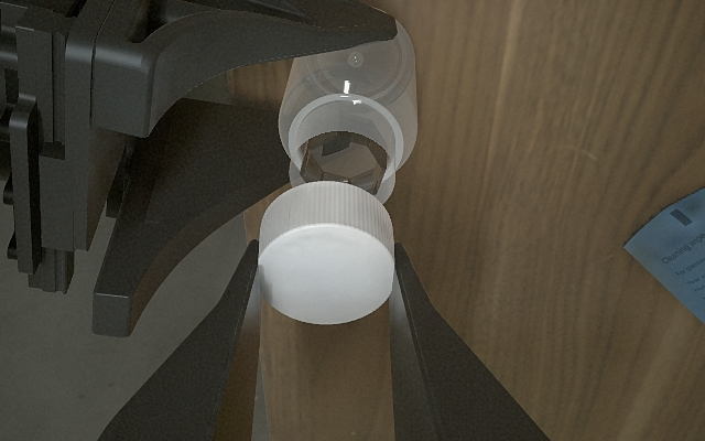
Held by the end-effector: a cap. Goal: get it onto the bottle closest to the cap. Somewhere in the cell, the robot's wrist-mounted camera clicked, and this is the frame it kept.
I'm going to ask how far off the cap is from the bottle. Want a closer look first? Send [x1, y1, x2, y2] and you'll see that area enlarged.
[200, 50, 470, 320]
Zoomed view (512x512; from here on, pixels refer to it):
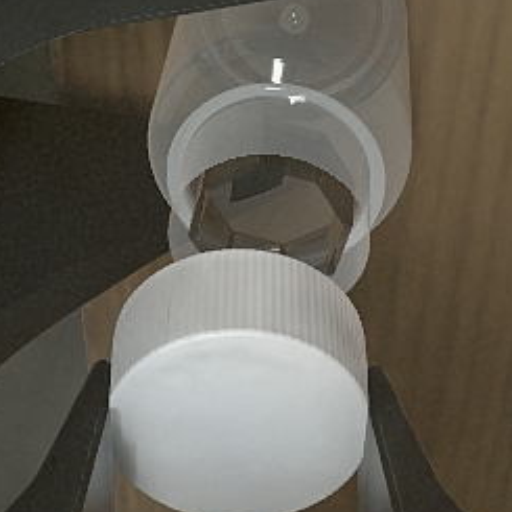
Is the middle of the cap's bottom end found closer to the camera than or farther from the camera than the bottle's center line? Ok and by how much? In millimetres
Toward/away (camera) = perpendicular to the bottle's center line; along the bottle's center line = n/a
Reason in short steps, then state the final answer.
Leading end at [239, 348], bottle at [270, 231]
Gap along the axis ≈ 22.6 mm
Pushed straight on, it lands at [250, 257]
Its miss has a component of 27.9 px farther from the camera
Scale that way ≈ 5.04 px/mm
Offset = 27.9 / 5.04 = 5.5 mm
Final answer: Farther, 5.5 mm
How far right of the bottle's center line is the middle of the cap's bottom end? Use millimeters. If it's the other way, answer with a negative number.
-2.7
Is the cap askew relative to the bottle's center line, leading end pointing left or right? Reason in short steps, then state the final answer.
Leading end at [239, 348]
10 mm back along its center line: [239, 394]
If it were straight, that would be at [234, 394]
The difference has a component of 5.1 px right
At about 7.04 px/mm, that's 5.1 / 7.04 = 0.7 mm
Its tail end leans asin(0.7 / 10) = 4° that way, so its leading end points left
Final answer: Left
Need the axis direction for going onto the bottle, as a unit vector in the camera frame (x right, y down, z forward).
[0.05, -0.64, 0.77]
